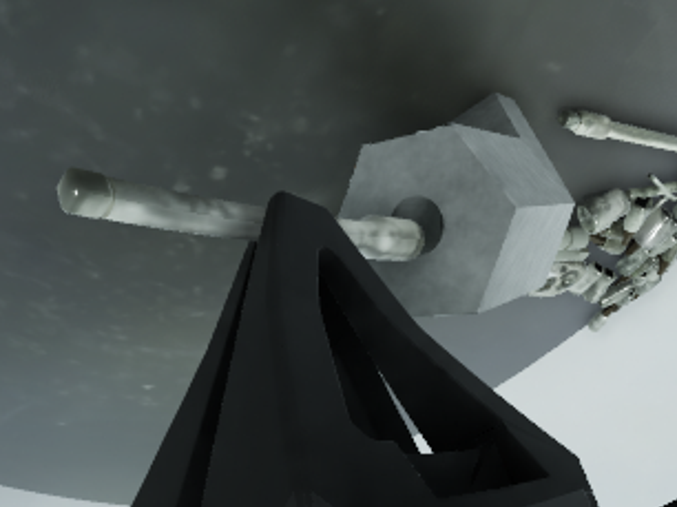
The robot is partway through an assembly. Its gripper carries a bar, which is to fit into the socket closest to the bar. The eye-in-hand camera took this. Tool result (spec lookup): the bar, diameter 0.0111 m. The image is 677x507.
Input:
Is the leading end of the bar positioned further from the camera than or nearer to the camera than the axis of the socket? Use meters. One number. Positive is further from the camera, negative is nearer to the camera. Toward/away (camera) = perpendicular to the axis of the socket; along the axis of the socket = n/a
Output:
0.000
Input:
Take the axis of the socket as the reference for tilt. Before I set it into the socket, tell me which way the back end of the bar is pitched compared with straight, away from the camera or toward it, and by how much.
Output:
Away from the camera by 3°
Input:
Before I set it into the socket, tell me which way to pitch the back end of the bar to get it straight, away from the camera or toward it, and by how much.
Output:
Toward the camera by 3°
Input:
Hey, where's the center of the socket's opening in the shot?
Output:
(416, 225)
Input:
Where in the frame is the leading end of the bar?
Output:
(409, 240)
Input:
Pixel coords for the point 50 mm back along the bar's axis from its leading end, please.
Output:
(272, 226)
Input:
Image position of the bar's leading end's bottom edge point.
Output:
(409, 260)
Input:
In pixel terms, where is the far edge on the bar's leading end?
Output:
(392, 241)
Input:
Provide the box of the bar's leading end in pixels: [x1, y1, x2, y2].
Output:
[392, 219, 426, 260]
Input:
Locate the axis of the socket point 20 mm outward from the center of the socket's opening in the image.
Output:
(375, 227)
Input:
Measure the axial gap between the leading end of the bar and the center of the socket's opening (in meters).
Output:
0.005 m
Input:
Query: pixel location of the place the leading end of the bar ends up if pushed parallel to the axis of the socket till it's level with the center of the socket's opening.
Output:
(418, 239)
